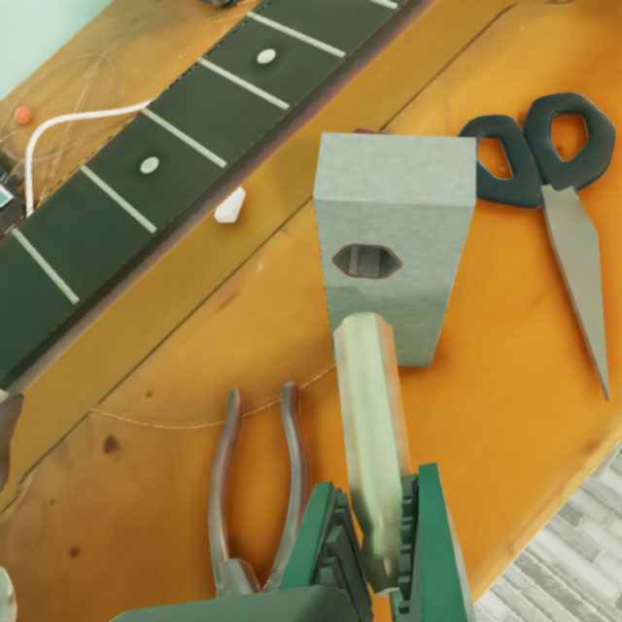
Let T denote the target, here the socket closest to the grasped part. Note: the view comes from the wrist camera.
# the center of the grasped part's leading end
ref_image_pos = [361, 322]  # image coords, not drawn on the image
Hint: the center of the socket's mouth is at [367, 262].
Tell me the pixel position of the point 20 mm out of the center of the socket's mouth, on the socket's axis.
[361, 324]
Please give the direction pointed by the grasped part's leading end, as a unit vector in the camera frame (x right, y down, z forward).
[-0.06, -0.79, 0.61]
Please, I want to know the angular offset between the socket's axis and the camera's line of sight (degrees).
59°
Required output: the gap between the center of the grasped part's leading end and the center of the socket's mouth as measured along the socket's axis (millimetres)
20 mm
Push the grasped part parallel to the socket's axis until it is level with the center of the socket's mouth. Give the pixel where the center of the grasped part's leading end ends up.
[367, 259]
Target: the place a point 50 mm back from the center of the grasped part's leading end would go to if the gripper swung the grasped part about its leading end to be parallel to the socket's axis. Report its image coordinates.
[344, 513]
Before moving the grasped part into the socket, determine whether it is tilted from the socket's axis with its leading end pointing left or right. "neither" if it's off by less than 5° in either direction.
Left
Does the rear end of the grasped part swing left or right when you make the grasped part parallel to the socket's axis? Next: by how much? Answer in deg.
Left, 10°
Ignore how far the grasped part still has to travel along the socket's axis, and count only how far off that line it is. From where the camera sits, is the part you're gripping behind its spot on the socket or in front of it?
In front
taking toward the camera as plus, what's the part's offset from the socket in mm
+2 mm
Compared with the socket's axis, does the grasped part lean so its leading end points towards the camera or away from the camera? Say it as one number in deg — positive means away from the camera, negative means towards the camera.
12
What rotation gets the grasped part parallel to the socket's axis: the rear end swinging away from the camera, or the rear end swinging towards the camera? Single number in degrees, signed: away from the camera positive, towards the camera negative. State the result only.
12
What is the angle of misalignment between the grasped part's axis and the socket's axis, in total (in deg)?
16°
